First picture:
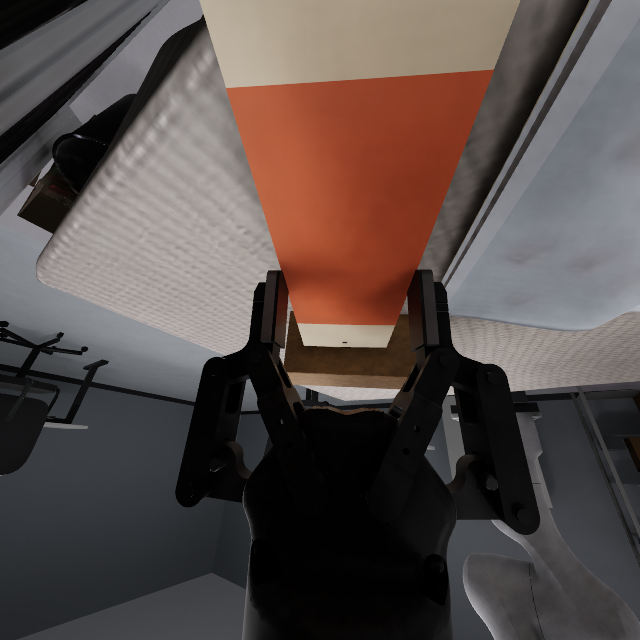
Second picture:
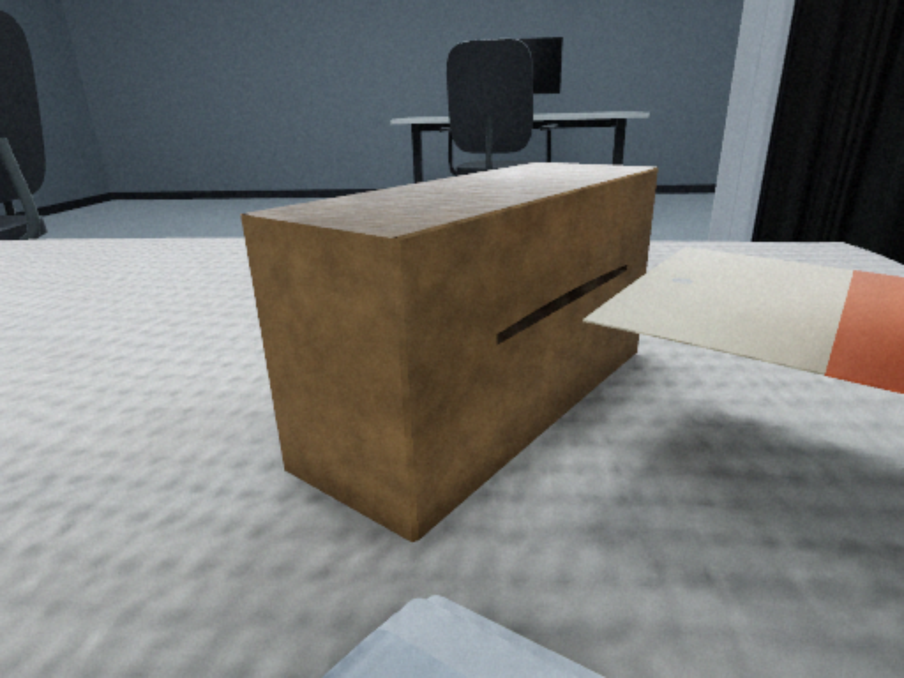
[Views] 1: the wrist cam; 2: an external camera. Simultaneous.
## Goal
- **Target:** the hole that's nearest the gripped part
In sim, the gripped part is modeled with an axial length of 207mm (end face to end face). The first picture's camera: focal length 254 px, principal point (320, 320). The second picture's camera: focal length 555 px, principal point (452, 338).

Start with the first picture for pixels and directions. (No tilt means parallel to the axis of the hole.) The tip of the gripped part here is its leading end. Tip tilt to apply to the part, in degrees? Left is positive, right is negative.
+2°
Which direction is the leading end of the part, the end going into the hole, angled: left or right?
right
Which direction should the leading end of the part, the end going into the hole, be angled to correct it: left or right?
left
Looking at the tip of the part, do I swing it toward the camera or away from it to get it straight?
Away
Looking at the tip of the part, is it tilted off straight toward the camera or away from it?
Toward
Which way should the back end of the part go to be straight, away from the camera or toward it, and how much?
Toward the camera, 2 degrees.
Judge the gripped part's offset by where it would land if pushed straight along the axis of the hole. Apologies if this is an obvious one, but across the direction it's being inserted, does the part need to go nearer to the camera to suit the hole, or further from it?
further
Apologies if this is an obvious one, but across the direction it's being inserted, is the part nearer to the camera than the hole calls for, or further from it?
nearer
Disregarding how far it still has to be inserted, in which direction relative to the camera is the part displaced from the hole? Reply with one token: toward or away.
toward
